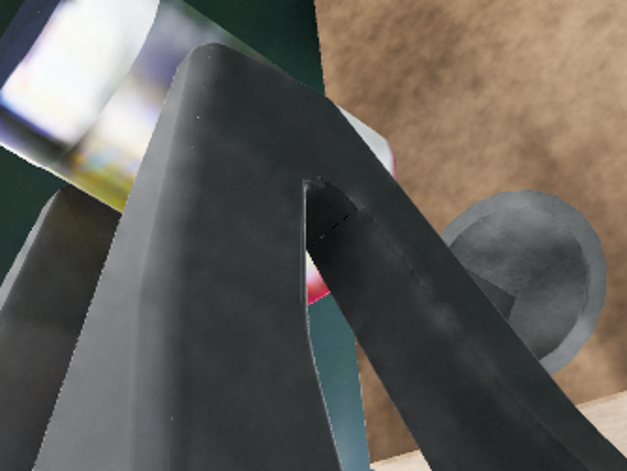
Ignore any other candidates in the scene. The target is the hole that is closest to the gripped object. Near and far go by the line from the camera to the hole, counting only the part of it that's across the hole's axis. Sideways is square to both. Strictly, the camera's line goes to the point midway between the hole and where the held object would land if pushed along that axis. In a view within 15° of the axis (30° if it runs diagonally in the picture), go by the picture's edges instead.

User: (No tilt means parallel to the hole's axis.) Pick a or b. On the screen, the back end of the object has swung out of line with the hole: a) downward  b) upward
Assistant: b
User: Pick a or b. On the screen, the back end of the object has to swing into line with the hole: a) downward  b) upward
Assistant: a
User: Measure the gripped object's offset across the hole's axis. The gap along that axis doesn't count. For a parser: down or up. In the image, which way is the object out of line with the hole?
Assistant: down
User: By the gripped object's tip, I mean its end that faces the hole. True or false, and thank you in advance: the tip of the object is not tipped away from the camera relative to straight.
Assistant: True
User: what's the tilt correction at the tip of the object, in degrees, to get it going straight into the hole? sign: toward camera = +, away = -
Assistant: -19°
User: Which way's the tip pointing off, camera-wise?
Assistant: Toward the camera.
